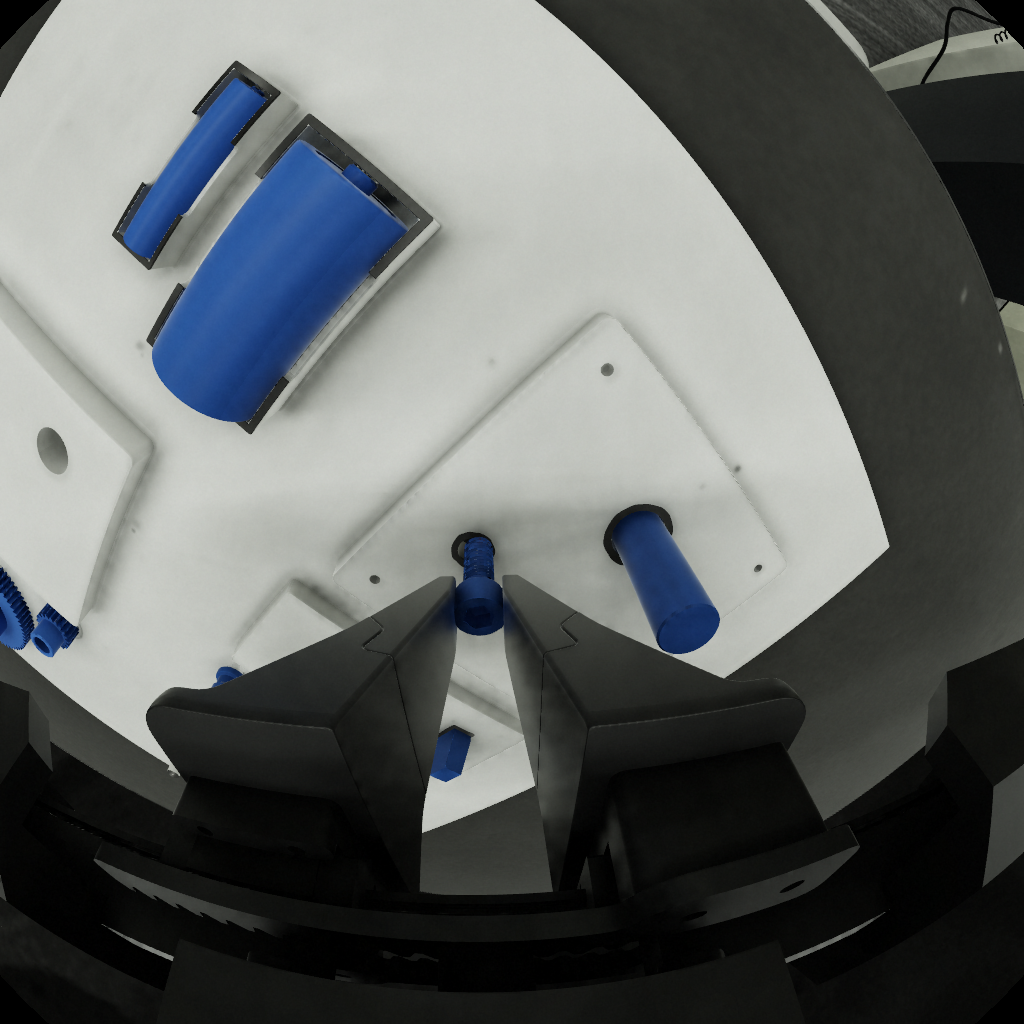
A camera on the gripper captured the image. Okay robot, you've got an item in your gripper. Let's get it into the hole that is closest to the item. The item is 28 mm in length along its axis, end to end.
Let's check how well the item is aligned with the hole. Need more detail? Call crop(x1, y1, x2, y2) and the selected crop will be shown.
crop(380, 490, 530, 640)
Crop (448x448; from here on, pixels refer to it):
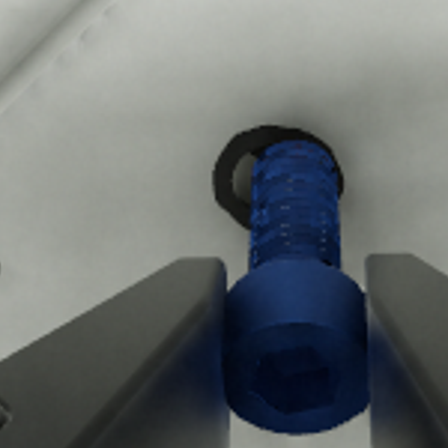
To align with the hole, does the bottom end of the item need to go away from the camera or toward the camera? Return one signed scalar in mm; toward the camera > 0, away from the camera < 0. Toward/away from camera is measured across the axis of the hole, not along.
-2.1
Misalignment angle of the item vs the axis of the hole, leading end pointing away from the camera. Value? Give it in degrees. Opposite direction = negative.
-1
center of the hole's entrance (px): (277, 181)
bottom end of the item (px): (294, 175)
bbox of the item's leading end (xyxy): [251, 140, 336, 209]
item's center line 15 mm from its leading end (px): (295, 276)
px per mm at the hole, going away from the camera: 8.5
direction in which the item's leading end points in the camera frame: [-0.06, -0.52, 0.85]
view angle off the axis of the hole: 35°
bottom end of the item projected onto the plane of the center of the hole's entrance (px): (294, 163)
